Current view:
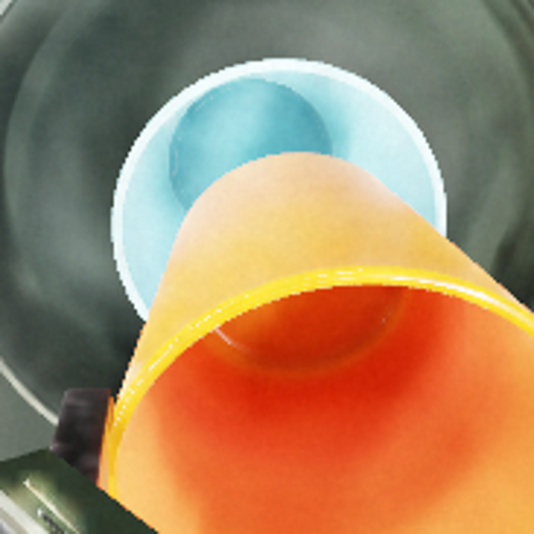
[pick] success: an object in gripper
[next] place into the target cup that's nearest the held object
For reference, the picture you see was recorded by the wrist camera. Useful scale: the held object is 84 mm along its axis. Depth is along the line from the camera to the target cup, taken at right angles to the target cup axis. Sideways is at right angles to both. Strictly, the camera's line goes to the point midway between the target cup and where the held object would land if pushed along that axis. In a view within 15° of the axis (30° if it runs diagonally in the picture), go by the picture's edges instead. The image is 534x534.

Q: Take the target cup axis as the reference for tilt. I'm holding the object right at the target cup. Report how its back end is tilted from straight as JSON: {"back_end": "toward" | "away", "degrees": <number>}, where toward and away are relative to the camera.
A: {"back_end": "away", "degrees": 7}
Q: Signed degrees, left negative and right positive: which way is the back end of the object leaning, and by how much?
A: -4°
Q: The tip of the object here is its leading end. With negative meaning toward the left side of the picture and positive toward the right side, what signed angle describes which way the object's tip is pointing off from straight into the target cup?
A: +4°
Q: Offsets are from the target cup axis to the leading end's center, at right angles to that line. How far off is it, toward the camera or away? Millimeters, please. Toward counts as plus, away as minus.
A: -6.3 mm
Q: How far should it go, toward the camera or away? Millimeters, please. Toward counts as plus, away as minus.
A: +6.3 mm
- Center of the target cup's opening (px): (279, 230)
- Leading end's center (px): (293, 264)
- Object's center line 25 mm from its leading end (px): (306, 316)
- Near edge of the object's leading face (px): (247, 159)
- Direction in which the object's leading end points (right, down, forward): [-0.01, -0.42, 0.91]
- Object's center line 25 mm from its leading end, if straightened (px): (309, 300)
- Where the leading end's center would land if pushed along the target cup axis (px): (289, 254)
